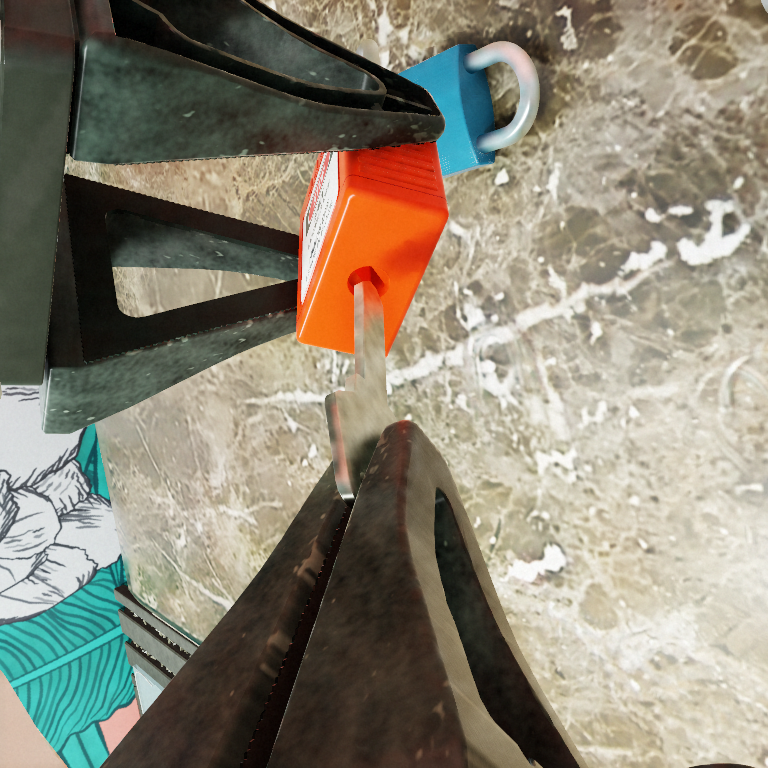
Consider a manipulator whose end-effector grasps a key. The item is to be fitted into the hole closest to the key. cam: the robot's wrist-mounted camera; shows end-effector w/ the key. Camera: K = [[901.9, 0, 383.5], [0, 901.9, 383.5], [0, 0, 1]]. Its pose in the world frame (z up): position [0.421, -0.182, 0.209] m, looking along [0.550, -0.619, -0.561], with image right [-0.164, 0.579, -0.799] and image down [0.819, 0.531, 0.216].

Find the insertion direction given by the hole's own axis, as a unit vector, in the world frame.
[-0.17, -0.84, -0.51]
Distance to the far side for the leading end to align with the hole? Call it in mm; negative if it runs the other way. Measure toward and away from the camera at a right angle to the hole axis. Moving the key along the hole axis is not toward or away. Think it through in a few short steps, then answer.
Leading end at [368, 286], hole at [368, 283]
Gap along the axis ≈ 4.8 mm
Pushed straight in, it lands at [367, 271]
Its miss has a component of 11.8 px to the near side
Scale that way ≈ 4.11 px/mm
Offset = 11.8 / 4.11 = 2.9 mm
=> 2.9
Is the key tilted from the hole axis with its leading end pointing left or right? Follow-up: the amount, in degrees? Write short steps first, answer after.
Leading end at [368, 286]
30 mm back along its center line: [371, 399]
If it were straight, that would be at [375, 400]
The difference has a component of 4.1 px left
At about 6.06 px/mm, that's 4.1 / 6.06 = 0.7 mm
Its tail end leans asin(0.7 / 30) = 1° that way, so its leading end points right
=> 1 deg right
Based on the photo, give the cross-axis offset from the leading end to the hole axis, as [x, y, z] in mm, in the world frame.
[2.8, -0.1, -0.8]
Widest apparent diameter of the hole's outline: 43 px
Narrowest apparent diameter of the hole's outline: 34 px
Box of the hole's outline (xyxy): [347, 266, 389, 299]
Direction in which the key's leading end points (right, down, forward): [-0.03, -0.70, 0.72]
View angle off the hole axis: 38 deg
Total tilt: 1 deg
